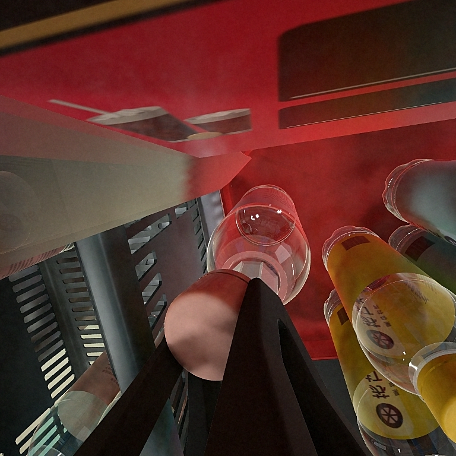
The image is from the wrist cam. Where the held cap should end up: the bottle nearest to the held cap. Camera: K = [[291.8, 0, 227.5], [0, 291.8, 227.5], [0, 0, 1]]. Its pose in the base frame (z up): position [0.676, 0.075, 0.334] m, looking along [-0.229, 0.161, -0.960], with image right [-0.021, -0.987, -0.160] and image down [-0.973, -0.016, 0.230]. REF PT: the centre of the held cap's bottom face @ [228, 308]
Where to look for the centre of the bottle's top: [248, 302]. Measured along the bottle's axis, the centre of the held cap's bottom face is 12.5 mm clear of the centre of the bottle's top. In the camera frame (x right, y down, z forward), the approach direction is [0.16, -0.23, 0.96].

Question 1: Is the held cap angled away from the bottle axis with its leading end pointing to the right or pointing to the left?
right
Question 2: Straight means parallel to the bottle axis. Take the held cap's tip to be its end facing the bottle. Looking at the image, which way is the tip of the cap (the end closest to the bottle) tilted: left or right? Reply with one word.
right
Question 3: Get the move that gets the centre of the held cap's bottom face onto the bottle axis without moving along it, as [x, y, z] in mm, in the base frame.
[-3.8, -6.2, 0.0]
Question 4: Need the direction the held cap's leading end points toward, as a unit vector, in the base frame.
[-0.06, -0.19, -0.98]
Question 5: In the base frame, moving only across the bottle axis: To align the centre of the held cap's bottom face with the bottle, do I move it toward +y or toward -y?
-y
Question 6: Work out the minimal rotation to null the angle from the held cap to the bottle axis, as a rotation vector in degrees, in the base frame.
[11, -3, 0]
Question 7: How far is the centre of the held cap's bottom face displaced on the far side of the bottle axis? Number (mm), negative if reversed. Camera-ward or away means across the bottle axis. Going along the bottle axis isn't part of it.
-2.2
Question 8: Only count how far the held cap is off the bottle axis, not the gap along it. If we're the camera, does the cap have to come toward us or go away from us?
away from us
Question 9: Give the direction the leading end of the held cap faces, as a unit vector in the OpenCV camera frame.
[0.34, -0.17, 0.92]
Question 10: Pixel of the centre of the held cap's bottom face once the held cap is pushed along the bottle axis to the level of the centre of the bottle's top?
[233, 293]
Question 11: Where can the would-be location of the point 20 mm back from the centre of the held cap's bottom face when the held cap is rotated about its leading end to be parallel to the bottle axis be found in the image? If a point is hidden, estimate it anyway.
[217, 342]
